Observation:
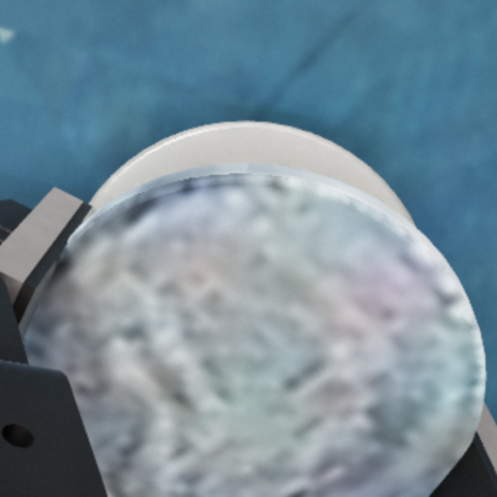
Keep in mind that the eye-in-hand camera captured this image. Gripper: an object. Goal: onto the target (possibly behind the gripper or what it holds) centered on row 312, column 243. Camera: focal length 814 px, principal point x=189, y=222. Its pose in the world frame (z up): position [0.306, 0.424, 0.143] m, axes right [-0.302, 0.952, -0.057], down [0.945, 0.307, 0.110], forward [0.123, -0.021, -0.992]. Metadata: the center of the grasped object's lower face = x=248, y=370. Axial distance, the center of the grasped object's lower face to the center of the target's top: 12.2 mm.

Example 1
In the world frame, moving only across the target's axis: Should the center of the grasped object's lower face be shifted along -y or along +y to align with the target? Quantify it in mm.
-y, 2.3 mm
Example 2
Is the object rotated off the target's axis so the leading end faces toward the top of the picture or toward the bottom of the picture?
up
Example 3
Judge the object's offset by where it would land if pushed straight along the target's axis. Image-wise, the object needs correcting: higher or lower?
Higher
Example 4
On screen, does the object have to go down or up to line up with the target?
Up
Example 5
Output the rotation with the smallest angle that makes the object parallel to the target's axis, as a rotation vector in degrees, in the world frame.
[1, -19, 0]
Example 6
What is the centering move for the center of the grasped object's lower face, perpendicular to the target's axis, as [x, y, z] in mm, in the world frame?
[-5.4, -2.3, 0.0]
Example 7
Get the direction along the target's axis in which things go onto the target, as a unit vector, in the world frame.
[0.00, 0.00, -1.00]
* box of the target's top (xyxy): [55, 120, 436, 493]
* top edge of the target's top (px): x=245, y=119
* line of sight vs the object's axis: 35°
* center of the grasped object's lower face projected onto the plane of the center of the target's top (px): x=246, y=347
